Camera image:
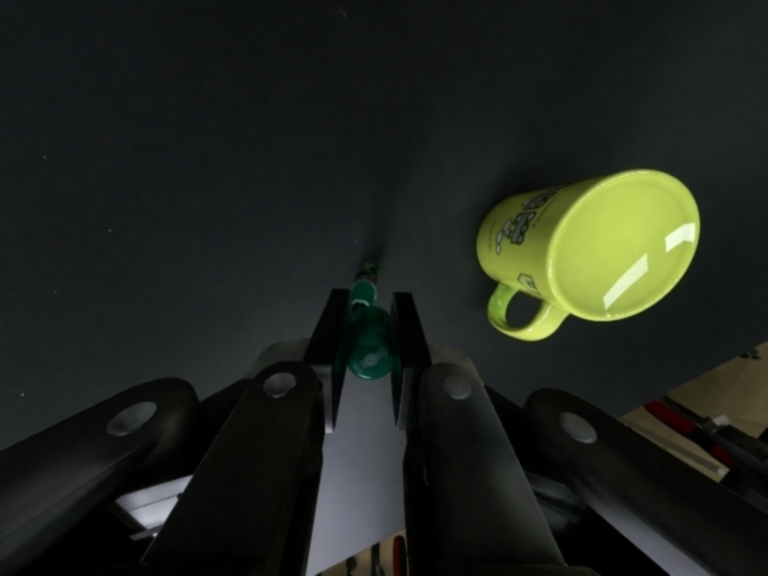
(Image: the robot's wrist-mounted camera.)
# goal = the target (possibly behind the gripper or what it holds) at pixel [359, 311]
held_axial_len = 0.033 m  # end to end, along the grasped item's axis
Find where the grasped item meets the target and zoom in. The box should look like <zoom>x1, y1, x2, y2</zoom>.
<zoom>310, 290, 440, 420</zoom>
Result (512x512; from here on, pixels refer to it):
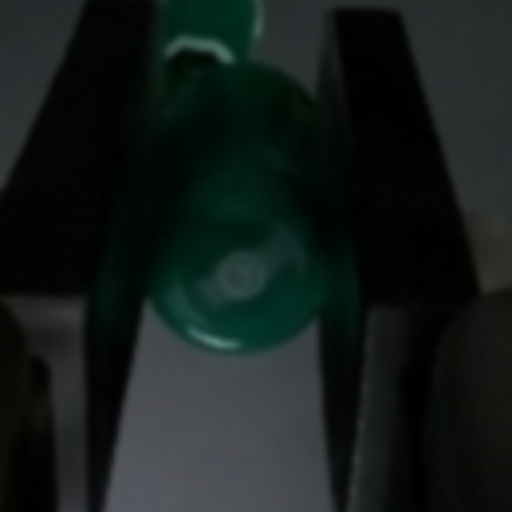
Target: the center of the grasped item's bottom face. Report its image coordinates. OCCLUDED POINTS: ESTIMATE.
(243, 137)
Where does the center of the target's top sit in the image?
(193, 85)
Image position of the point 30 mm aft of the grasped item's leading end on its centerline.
(241, 254)
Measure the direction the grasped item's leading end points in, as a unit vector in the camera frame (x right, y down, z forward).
[-0.05, -0.13, 0.99]
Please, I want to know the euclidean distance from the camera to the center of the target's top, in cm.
11.1 cm
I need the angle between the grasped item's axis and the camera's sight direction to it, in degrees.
17 degrees
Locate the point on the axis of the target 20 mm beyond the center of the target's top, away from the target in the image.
(176, 156)
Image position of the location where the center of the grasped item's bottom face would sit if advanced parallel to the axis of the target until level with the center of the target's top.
(247, 89)
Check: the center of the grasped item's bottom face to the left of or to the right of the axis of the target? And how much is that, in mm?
Right, 7 mm
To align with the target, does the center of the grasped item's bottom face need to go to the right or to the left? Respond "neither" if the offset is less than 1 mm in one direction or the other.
Left
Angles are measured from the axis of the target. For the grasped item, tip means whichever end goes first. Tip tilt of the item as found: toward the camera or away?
As found, the tip is tilted 8° away from the camera.
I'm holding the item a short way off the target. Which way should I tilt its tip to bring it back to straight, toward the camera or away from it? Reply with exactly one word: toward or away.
toward
